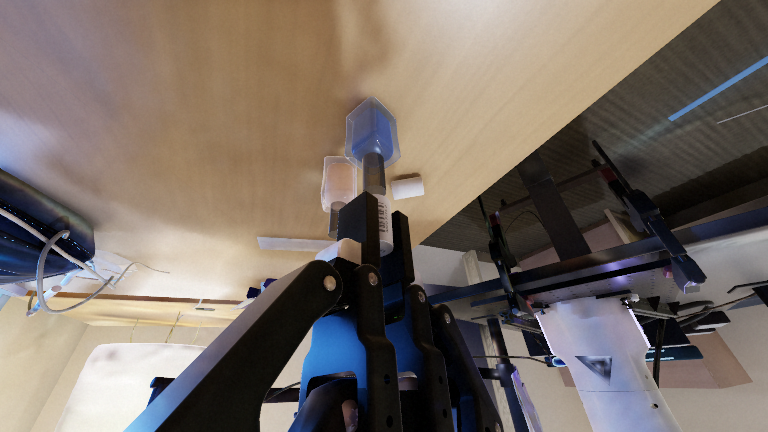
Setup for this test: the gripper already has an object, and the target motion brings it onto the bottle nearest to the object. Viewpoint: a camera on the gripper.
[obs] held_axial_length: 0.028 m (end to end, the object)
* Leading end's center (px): [374, 204]
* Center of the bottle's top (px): [374, 192]
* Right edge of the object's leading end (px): [390, 203]
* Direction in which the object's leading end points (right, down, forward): [-0.05, -0.80, 0.59]
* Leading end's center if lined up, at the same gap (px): [374, 204]
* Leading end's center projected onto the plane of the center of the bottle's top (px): [374, 192]
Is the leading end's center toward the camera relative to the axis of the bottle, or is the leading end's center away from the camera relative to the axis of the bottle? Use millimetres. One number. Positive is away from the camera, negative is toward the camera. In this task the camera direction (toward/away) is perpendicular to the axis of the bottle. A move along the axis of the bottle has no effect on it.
0.2
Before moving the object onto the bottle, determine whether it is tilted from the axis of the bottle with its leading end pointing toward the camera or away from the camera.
Away
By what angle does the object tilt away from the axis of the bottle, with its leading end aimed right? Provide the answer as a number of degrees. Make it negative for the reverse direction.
1
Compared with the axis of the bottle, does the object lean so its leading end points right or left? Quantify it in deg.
Right, 1°
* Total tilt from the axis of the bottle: 4°
